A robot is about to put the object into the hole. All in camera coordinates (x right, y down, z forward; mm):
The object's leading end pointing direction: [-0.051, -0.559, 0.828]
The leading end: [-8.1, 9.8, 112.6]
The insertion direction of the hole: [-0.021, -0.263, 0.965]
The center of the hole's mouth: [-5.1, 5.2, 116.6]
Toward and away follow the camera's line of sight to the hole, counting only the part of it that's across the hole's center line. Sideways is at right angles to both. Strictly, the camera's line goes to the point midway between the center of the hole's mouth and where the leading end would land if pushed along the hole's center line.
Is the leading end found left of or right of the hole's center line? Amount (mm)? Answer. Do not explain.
Left, 3 mm
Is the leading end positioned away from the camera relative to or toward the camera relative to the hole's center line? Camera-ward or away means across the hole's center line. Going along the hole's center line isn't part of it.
Away
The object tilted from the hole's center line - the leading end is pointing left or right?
Left
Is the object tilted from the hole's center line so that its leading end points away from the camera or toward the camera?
Toward
